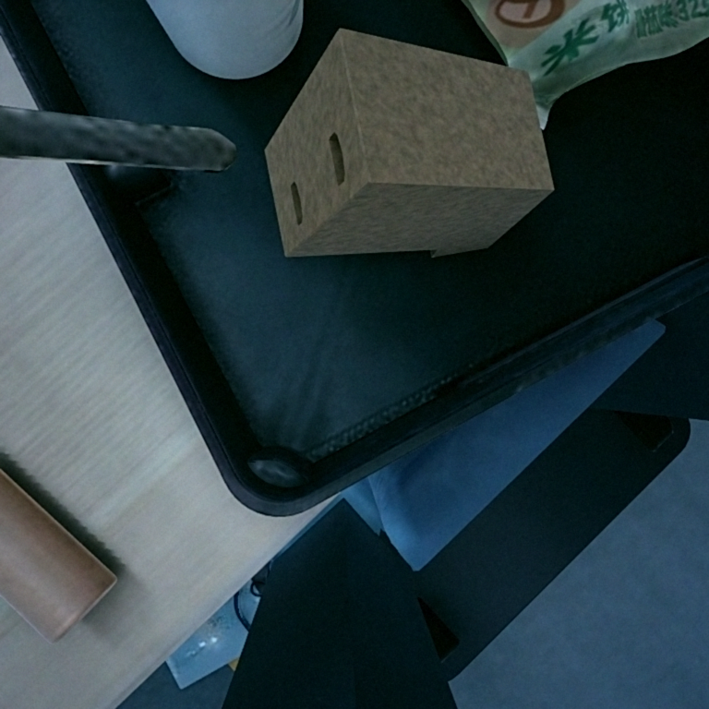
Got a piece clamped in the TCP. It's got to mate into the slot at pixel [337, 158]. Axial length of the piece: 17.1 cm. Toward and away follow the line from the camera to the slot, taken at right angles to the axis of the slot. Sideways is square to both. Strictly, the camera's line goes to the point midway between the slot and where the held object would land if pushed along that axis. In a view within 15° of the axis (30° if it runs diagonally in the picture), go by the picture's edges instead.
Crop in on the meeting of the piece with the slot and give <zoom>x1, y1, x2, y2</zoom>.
<zoom>20, 0, 420, 400</zoom>
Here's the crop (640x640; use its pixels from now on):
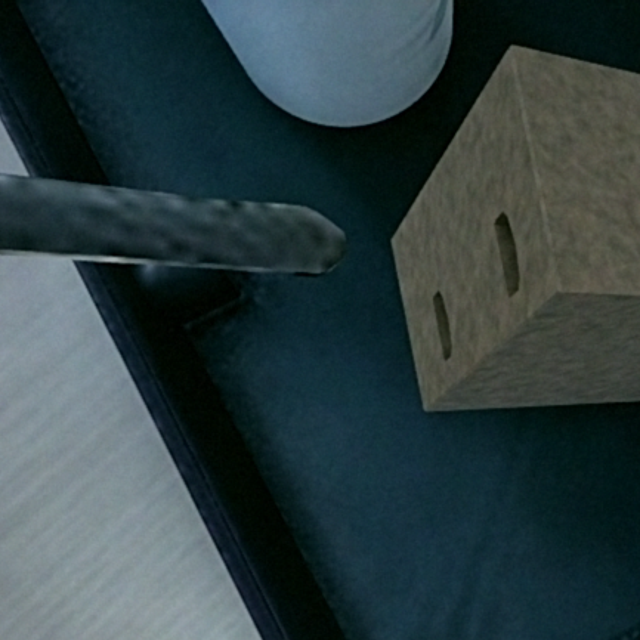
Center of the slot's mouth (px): [508, 252]
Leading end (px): [344, 243]
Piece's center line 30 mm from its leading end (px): [104, 219]
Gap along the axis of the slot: 21 mm
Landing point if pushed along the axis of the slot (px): [477, 252]
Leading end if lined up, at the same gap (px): [368, 243]
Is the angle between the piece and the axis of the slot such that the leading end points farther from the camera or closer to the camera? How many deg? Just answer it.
Farther, 4°
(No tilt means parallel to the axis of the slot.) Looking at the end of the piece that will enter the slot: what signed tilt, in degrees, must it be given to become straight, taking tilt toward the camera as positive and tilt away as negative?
4°
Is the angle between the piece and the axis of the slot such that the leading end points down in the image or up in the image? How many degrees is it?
Down, 2°
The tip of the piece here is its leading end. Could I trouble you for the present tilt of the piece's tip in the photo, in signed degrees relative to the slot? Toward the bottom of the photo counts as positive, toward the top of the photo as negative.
+2°
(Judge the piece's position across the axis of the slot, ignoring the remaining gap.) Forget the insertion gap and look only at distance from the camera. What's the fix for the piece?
Move it toward the camera.
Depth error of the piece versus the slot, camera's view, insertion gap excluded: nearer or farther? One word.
farther
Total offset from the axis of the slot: 10 mm
